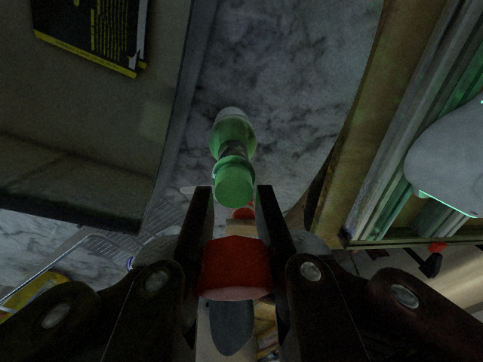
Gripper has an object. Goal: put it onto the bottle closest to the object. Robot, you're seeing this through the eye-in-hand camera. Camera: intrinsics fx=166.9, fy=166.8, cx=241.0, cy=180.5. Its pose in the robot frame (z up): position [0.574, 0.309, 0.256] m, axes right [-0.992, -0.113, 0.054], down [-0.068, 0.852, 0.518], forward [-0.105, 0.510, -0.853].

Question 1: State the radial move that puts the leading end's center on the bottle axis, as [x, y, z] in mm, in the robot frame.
[-0.3, 1.5, 0.0]

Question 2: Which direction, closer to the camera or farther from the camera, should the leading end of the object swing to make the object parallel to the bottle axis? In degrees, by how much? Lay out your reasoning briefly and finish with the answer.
If it were straight, the object would be seen about 54° from end-on
It's seen about 69° from end-on
Its back end leans 69 - 54 = 15° farther from the camera, so its leading end points closer to the camera
So: 15° farther

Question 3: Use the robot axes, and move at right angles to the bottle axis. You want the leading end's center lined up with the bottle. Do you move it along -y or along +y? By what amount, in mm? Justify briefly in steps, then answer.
Move right ≈ 0.1 mm, along [-0.99, -0.11, 0.00]
Move farther from the camera ≈ 1.6 mm, along [-0.11, 0.99, 0.00]
y: 0.1 × -0.11 + 1.6 × 0.99 = 1.6 mm
So: 1.6 mm +y

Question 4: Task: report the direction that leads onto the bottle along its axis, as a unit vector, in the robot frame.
[0.00, 0.00, -1.00]

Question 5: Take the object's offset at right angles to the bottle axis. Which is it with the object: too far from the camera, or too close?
Too close to the camera, 1.6 mm.

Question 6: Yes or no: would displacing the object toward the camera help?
No

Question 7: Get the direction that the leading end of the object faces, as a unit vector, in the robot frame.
[0.02, -0.26, -0.97]
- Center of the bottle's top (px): (234, 193)
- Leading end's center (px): (235, 250)
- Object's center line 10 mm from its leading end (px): (235, 281)
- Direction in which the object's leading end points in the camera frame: [-0.04, -0.72, 0.69]
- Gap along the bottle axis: 37.8 mm
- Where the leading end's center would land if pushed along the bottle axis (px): (233, 191)
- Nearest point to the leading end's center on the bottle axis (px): (235, 253)
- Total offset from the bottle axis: 1.6 mm
